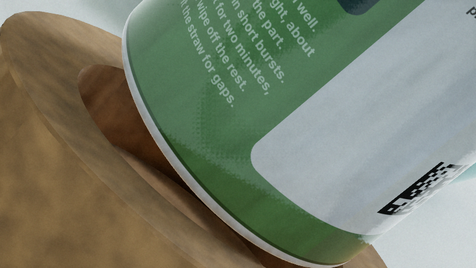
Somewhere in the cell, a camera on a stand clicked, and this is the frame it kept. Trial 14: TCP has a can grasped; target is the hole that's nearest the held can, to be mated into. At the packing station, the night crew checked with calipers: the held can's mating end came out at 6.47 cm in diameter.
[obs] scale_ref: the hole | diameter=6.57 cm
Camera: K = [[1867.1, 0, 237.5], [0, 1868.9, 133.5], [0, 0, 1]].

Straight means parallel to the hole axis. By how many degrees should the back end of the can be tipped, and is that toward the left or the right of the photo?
10°, toward the left.
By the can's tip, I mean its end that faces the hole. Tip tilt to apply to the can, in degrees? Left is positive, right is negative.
-10°
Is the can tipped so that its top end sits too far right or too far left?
right
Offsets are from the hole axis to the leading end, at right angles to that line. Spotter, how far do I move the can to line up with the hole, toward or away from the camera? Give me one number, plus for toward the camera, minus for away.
-1.1 mm
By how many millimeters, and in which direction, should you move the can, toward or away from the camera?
1.1 mm away from the camera
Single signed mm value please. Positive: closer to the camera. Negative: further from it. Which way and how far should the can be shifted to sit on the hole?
-1.1
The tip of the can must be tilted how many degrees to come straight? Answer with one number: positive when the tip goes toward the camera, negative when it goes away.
+11°
